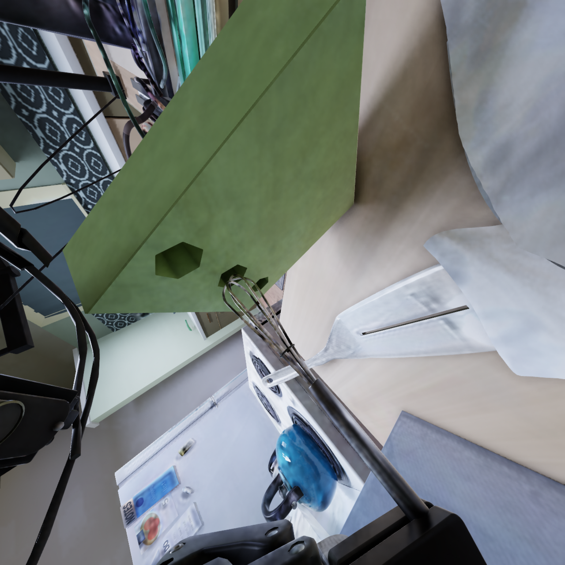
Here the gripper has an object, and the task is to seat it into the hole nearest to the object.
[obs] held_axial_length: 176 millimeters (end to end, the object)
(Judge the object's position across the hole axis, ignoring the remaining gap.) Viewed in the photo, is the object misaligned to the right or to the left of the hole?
Left
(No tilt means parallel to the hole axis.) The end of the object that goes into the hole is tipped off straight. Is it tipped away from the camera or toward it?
away
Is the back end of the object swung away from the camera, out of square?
No
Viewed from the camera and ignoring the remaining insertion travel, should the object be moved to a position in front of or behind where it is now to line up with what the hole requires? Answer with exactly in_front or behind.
behind
